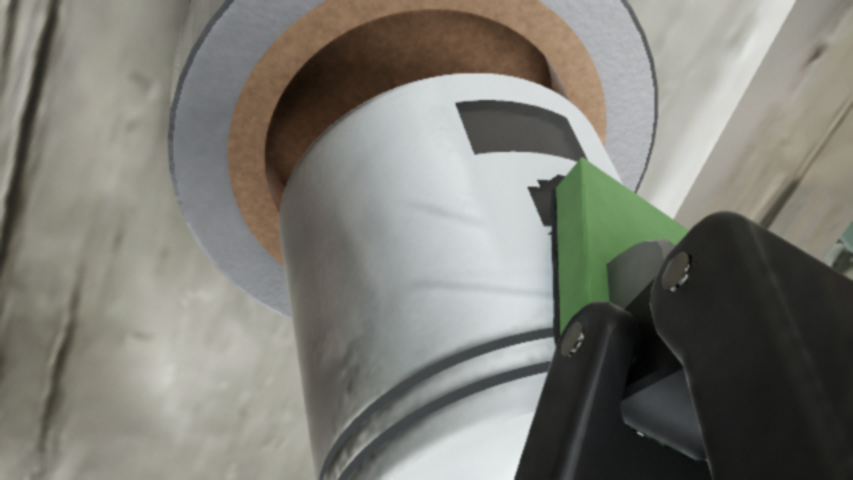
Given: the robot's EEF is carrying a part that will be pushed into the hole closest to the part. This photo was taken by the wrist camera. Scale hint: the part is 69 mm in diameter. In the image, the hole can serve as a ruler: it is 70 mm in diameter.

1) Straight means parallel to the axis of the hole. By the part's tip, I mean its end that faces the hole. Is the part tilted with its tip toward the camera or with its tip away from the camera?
It's tilted 8.7° with its tip toward the camera.

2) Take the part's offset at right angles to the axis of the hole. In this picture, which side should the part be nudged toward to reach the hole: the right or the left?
It should be nudged toward the left.

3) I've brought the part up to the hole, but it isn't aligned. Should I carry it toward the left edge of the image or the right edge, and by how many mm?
The left edge, 1.2 mm

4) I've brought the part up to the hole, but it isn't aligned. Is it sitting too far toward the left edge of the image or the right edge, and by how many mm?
The right edge, 1.2 mm
